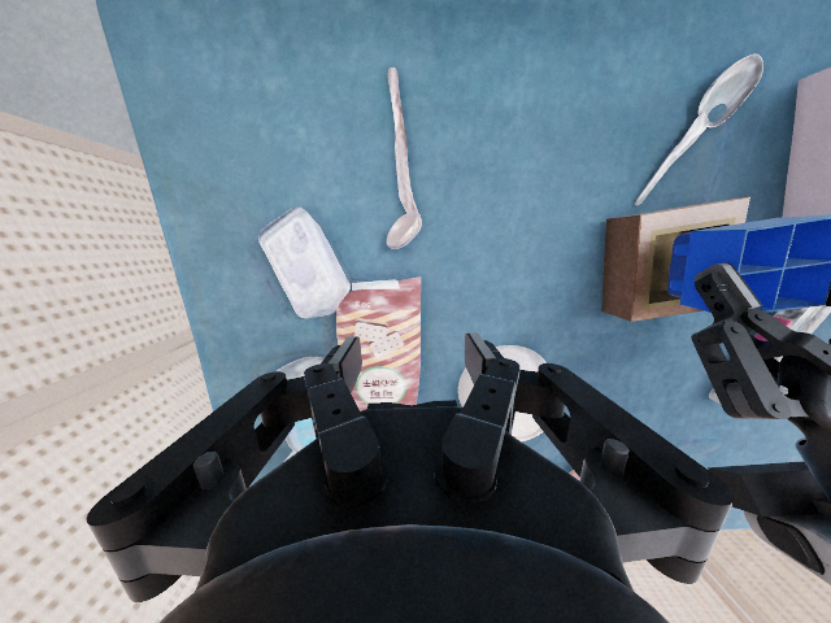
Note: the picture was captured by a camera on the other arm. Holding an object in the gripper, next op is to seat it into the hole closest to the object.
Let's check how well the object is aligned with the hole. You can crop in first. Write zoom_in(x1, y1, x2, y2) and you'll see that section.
zoom_in(600, 120, 830, 350)
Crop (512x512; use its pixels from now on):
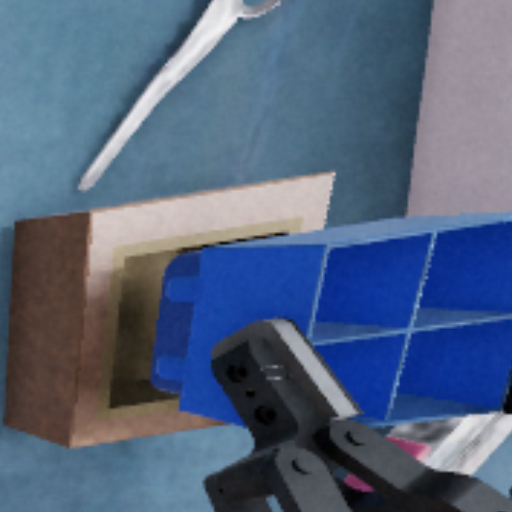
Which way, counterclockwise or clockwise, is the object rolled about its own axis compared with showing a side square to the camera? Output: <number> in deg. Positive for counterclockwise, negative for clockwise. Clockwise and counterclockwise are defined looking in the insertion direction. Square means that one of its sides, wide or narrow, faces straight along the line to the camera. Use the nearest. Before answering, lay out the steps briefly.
Across its leading end, its midline runs from (220, 383) to (244, 243)
Square to the camera, that would run from (203, 384) to (263, 242)
So it's rolled about 14° counterclockwise
Answer: 14
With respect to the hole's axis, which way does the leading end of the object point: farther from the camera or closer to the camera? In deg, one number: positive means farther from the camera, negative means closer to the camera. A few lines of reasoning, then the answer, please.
If it were straight, the object would be seen about 50° from end-on
It's seen about 46° from end-on
Its back end leans 50 - 46 = 4° closer to the camera, so its leading end points farther from the camera
Answer: 4
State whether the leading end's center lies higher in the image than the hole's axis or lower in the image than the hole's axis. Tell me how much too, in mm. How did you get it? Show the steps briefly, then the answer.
Leading end at (232, 316), hole at (194, 323)
Gap along the axis ≈ 12.9 mm
Pushed straight in, it lands at (197, 313)
Its miss has a component of 10.6 px up in the image
Scale that way ≈ 2.45 px/mm
Offset = 10.6 / 2.45 = 4.3 mm
Answer: 4.3 mm higher
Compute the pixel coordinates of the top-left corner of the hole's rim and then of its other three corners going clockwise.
(124, 257), (288, 230), (259, 386), (108, 409)
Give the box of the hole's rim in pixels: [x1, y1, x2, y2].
[108, 230, 288, 409]
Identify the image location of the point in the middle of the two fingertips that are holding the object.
(361, 319)
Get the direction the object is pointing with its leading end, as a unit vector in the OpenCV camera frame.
[0.06, -0.29, 0.96]
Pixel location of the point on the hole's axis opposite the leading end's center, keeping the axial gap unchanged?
(228, 326)
